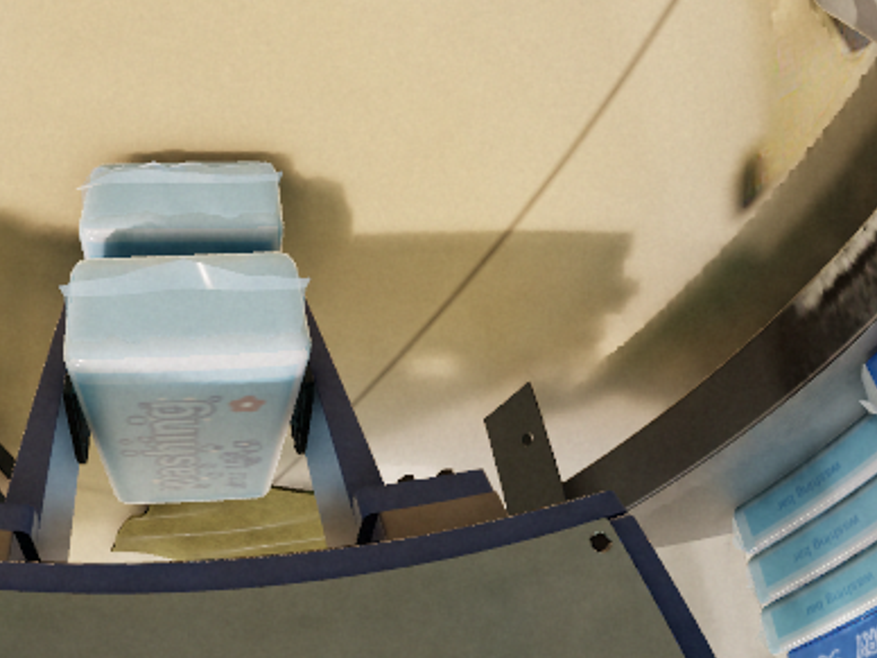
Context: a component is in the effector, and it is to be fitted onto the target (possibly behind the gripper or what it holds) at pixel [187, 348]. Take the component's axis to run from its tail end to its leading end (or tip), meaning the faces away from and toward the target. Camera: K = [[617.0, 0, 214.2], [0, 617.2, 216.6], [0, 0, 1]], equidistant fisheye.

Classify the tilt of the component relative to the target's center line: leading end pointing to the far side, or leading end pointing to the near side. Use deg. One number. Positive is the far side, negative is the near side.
-4.0

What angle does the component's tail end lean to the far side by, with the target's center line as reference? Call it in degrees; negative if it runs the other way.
4.0

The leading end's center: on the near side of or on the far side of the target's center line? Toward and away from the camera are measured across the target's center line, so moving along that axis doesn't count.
near side

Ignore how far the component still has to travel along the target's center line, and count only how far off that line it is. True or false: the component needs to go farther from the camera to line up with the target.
True

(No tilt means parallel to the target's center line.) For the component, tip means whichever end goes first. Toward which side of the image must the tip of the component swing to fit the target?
Right

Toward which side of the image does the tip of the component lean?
Left

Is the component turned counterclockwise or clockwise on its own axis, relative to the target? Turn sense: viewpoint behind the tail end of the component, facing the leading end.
clockwise

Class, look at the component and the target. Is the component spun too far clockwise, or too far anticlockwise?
clockwise

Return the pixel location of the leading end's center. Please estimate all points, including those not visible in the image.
[186, 358]

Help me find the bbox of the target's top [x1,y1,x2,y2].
[80, 231, 279, 424]

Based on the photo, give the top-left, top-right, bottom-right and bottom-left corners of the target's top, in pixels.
[80, 233], [279, 231], [262, 424], [127, 424]

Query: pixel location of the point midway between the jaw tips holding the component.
[184, 308]

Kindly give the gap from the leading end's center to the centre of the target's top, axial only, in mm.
5.8 mm

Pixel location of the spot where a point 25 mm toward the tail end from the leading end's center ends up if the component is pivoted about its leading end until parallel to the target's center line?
[183, 436]

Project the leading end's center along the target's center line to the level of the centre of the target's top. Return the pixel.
[187, 342]

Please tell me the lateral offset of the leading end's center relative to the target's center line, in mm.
3.1 mm
